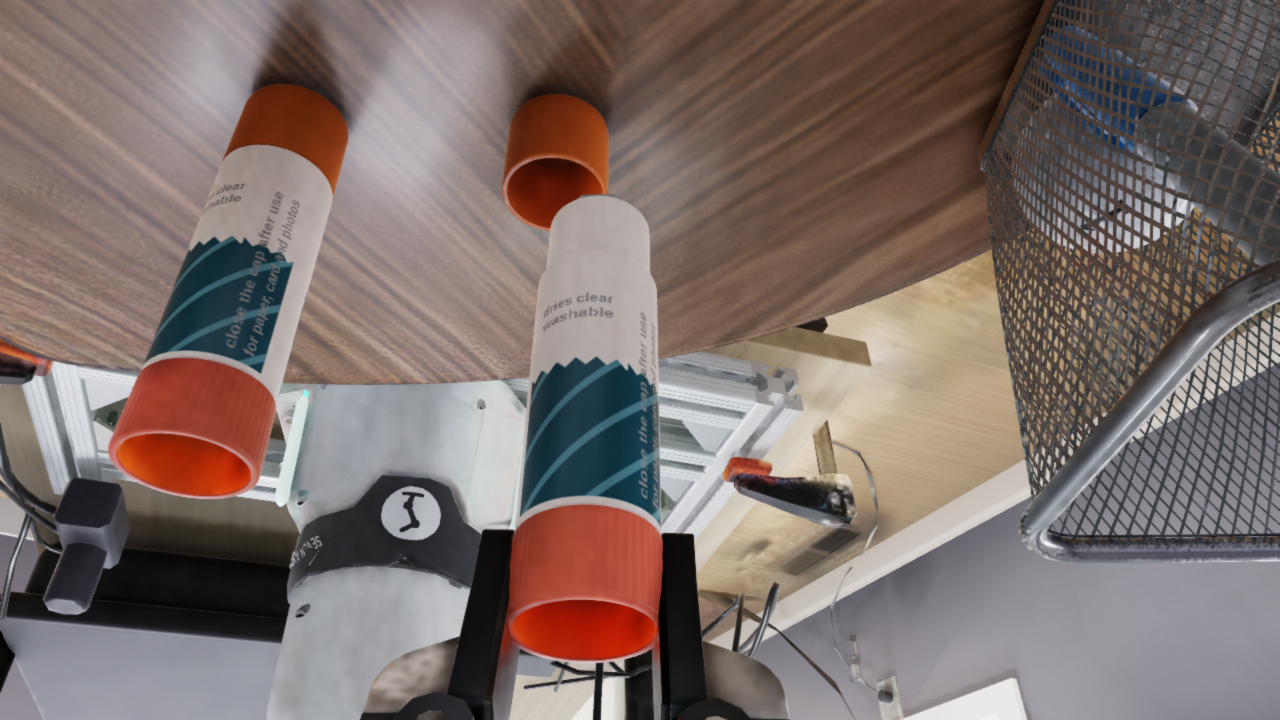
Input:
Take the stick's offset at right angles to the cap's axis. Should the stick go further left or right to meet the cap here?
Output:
left
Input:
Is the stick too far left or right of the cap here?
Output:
right
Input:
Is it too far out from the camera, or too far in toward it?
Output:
Too far in toward the camera, 3.5 mm.
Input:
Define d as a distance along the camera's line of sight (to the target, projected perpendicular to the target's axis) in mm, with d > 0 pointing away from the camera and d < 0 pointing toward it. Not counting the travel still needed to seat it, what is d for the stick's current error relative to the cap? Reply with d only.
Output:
-3.5
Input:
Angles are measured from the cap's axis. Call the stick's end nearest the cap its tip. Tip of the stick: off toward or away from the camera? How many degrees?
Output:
Away, 4°
